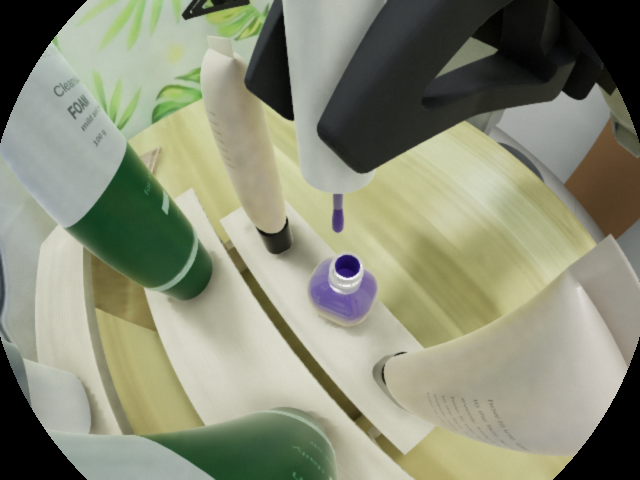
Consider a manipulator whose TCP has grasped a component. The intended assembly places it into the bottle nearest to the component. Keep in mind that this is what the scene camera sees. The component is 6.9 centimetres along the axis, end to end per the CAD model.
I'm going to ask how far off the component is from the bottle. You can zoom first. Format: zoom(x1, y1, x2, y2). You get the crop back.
zoom(250, 130, 420, 300)
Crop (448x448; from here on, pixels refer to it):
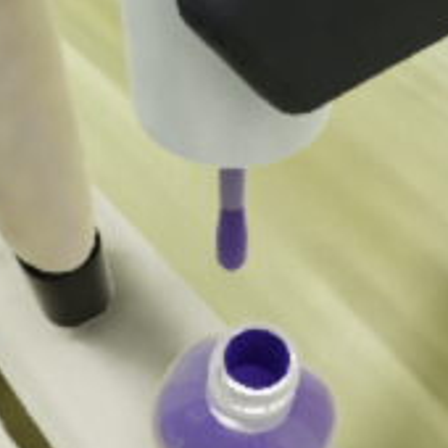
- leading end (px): [231, 261]
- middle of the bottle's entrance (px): [256, 358]
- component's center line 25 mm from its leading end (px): [232, 117]
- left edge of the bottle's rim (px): [224, 353]
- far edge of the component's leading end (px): [233, 248]
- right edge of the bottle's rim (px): [289, 362]
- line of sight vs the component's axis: 32 degrees
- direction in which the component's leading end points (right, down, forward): [0.06, 0.48, 0.87]
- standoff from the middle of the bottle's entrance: 12.7 mm
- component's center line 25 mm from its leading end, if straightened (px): [241, 110]
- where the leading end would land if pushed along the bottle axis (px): [227, 311]
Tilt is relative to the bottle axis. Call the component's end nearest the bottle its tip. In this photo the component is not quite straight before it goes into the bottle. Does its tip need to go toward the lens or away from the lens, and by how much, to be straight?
Toward the lens, 2°
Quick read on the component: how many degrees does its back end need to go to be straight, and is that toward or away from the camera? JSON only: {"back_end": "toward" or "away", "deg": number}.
{"back_end": "away", "deg": 2}
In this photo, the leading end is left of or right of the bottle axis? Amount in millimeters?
left, 4.9 mm
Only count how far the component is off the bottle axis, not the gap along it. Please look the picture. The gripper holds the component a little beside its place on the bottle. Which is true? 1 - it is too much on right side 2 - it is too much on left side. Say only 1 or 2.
2
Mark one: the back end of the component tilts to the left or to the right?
left
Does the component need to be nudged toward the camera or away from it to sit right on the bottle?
Toward it
